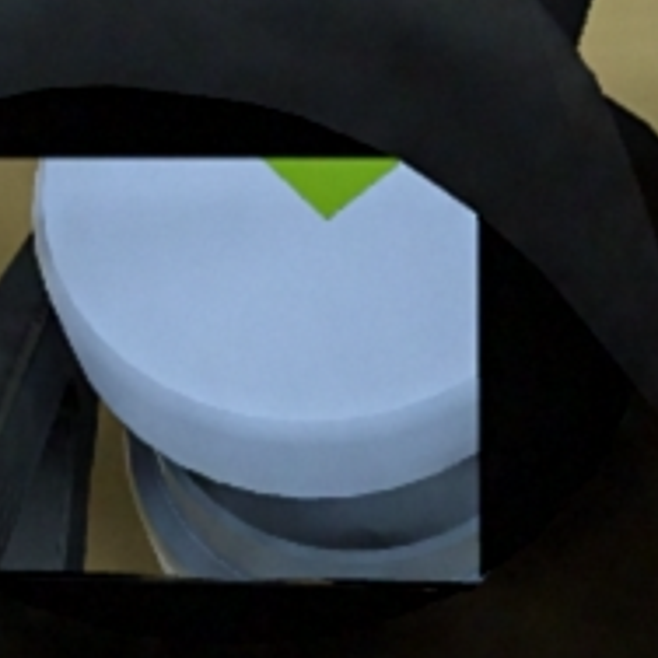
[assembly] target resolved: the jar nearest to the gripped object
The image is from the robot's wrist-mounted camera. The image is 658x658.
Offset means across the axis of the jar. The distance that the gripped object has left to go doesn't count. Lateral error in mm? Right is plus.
-3 mm
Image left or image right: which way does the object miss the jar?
Image left
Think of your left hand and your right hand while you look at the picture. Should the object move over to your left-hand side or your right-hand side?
It should move over to the right-hand side.
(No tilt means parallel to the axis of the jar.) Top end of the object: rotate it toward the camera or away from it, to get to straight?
Away
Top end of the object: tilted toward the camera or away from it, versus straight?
Toward
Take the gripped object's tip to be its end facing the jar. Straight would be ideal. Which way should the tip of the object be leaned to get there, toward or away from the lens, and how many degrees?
Toward the lens, 2°
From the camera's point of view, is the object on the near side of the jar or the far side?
The far side.
